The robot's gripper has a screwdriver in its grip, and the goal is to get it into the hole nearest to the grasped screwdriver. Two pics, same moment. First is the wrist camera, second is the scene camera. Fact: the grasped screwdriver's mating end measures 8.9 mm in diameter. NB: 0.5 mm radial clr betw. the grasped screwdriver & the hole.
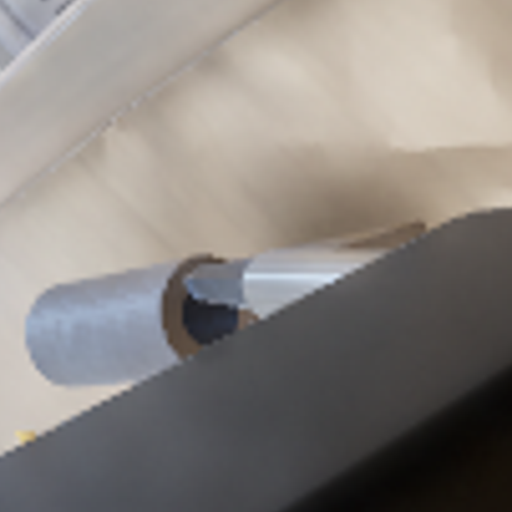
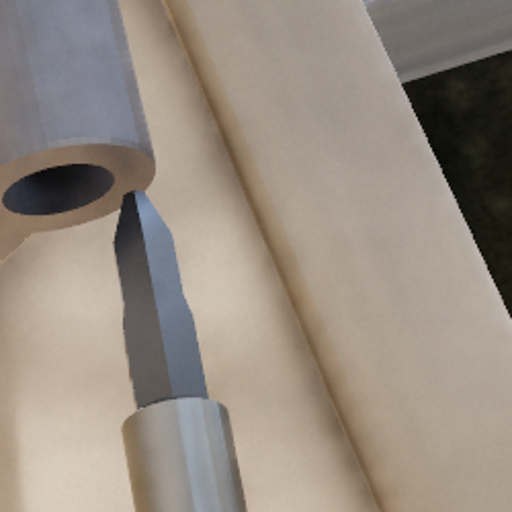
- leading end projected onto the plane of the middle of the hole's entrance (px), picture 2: (129, 177)
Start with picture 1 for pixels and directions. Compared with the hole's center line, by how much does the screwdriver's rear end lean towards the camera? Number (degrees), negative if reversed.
+3
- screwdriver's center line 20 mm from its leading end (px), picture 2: (171, 403)
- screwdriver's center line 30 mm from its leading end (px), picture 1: (306, 286)
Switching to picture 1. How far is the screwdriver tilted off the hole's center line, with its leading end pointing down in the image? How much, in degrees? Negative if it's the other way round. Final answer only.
-6
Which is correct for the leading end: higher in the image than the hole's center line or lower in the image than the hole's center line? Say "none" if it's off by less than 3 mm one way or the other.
higher
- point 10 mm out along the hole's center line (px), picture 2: (81, 295)
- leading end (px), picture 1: (189, 282)
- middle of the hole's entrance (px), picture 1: (210, 314)
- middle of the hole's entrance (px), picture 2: (58, 190)
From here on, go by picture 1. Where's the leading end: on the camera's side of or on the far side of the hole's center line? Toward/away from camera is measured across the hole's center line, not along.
camera's side
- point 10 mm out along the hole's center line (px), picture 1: (248, 308)
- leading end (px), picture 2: (134, 195)
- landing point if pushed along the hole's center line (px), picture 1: (182, 283)
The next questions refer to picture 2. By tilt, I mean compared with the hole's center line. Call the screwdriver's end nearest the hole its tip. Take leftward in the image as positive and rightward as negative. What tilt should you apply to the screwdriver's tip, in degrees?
2°
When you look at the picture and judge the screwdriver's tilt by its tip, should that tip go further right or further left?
The tip should go further left.
